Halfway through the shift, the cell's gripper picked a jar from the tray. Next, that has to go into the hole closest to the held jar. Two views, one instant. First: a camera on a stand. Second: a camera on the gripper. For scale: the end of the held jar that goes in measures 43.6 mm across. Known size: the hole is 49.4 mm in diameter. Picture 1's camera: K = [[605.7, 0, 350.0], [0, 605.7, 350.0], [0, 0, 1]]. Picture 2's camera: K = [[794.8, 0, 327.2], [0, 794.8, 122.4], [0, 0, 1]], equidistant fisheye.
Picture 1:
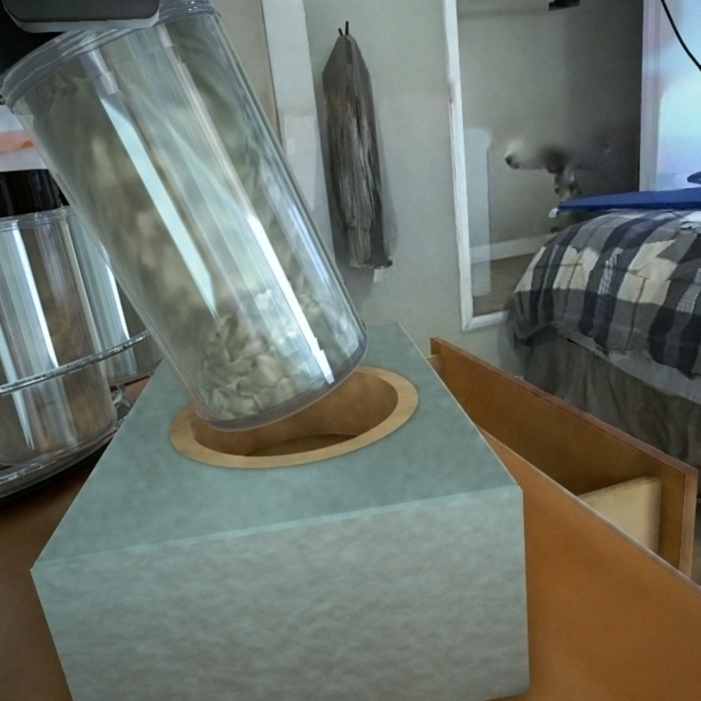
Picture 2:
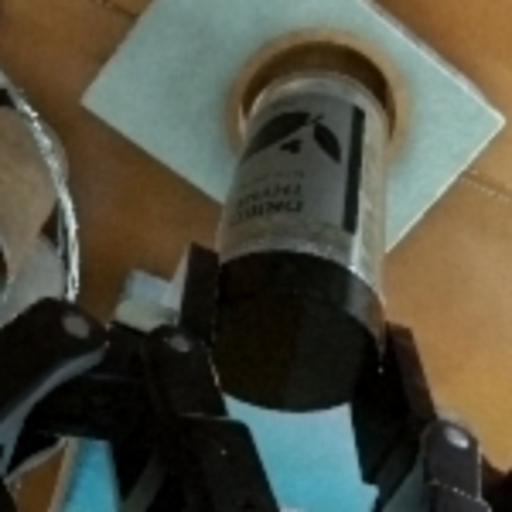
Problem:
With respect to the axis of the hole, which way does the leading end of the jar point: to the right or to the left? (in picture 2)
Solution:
right
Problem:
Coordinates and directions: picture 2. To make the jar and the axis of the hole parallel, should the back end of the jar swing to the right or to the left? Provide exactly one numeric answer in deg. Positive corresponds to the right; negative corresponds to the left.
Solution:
12
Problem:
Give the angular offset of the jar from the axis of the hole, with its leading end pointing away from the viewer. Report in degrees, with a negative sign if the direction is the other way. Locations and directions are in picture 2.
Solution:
-14
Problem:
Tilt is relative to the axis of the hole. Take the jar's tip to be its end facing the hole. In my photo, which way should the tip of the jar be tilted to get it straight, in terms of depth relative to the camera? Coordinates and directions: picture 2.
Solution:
Away from the camera
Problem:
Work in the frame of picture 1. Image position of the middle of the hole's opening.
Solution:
(295, 406)
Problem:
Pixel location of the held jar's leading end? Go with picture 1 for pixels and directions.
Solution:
(288, 379)
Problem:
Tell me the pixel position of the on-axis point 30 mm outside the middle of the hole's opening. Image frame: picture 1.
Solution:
(275, 283)
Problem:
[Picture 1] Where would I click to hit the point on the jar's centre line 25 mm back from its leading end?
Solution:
(238, 286)
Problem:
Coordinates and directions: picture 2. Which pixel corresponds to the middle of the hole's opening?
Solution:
(318, 117)
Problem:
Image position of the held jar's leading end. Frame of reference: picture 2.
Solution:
(318, 126)
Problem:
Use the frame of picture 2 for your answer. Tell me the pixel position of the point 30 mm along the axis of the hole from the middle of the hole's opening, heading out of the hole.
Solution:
(325, 152)
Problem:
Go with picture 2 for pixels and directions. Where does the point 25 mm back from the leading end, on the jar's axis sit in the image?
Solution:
(311, 177)
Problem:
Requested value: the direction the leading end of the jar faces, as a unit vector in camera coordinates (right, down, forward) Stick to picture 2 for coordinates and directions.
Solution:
[0.08, -0.57, 0.82]
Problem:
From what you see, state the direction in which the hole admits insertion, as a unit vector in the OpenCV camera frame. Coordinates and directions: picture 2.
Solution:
[-0.08, -0.33, 0.94]
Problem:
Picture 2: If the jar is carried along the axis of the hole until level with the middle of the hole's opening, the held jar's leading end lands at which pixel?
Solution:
(317, 119)
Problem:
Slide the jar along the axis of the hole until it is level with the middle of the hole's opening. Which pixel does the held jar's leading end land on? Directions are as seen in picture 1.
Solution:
(292, 407)
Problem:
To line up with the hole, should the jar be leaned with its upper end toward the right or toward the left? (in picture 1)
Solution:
Its upper end should be leaned toward the right.
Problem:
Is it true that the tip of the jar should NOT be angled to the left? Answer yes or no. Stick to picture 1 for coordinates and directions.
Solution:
no
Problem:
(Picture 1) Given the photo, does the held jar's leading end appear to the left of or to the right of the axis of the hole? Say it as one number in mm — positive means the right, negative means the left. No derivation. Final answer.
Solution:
-0.6
